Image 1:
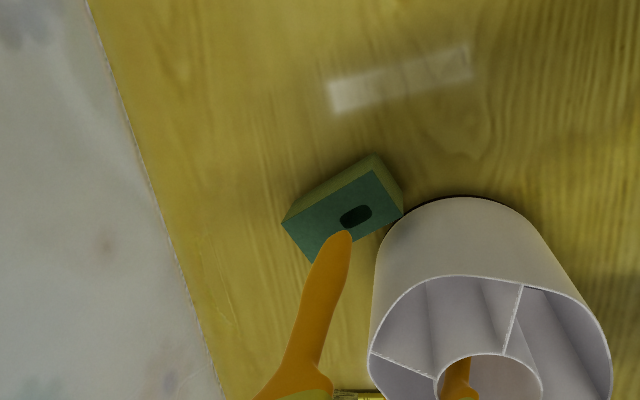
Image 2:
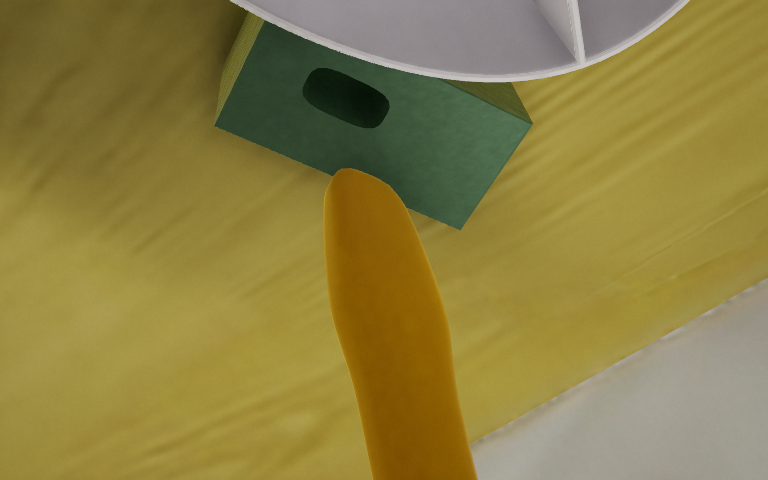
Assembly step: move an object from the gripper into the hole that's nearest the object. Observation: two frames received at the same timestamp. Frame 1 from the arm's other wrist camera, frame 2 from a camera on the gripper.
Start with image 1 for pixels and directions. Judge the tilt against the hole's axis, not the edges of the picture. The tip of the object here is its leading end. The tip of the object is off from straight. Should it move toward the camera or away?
away
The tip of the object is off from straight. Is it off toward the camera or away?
toward
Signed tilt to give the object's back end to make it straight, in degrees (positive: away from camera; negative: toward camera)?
-2°
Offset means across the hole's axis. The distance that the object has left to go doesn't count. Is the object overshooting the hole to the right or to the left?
left
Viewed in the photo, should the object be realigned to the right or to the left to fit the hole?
Right
